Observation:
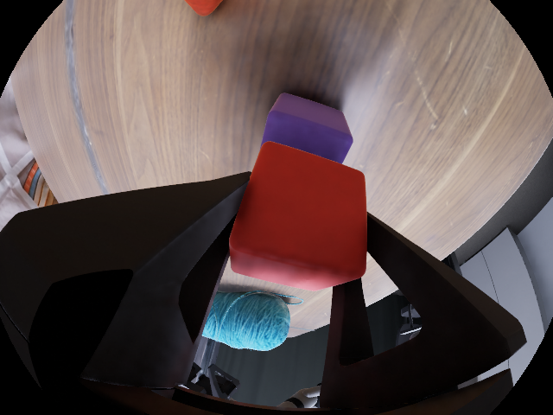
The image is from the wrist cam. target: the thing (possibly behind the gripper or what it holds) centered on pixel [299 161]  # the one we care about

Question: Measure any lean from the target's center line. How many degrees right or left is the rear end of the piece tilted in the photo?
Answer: 3° left.

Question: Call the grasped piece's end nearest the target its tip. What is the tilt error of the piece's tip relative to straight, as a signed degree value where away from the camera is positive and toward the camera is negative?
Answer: -14°

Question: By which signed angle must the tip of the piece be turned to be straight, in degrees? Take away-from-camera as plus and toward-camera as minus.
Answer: +14°

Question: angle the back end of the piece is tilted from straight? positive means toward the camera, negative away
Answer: -14°

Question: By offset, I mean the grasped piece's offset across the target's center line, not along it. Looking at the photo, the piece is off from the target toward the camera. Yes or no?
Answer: No

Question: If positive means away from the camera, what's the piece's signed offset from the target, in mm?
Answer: +2.7 mm

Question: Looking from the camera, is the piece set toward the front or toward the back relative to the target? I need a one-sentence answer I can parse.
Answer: It is set toward the back.

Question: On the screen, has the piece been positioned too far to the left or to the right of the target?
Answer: It has been positioned too far to the right.

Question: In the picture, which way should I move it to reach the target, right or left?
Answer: left
